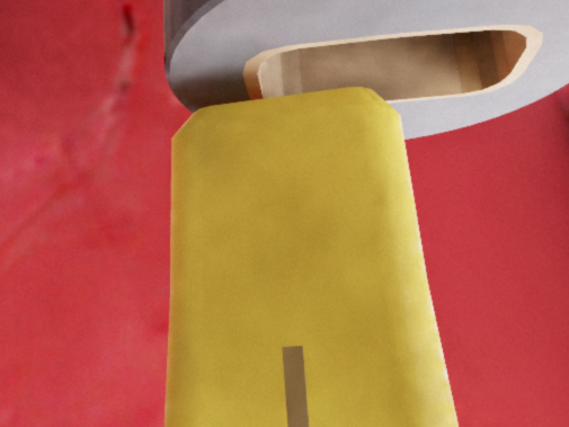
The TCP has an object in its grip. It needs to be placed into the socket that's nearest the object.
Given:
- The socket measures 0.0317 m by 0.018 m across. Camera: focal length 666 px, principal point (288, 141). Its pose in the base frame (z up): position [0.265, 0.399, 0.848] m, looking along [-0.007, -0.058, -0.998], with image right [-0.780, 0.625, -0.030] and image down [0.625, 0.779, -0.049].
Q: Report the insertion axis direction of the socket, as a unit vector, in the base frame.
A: [-0.53, -0.80, -0.28]

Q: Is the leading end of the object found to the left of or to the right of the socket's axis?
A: Left

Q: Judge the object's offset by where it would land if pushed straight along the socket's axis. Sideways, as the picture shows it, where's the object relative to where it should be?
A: Too far left

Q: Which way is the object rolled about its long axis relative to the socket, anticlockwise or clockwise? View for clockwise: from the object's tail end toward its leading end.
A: Anticlockwise

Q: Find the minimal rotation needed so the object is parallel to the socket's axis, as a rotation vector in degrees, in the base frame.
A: [2, -2, 0]

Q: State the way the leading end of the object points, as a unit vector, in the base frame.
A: [-0.54, -0.81, -0.24]

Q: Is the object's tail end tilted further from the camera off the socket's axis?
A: Yes

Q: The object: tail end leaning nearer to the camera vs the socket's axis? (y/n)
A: No

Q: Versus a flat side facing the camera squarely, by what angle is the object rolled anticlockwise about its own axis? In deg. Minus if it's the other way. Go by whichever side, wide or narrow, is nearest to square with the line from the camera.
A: +9
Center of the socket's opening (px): (388, 72)
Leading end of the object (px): (286, 110)
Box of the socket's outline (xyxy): [257, 29, 526, 108]
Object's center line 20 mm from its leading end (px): (298, 276)
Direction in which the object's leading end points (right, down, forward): [-0.07, -0.95, 0.29]
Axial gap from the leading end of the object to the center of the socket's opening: 3.4 mm
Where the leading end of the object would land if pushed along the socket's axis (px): (284, 84)
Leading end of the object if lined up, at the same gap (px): (392, 98)
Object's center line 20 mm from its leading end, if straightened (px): (300, 274)
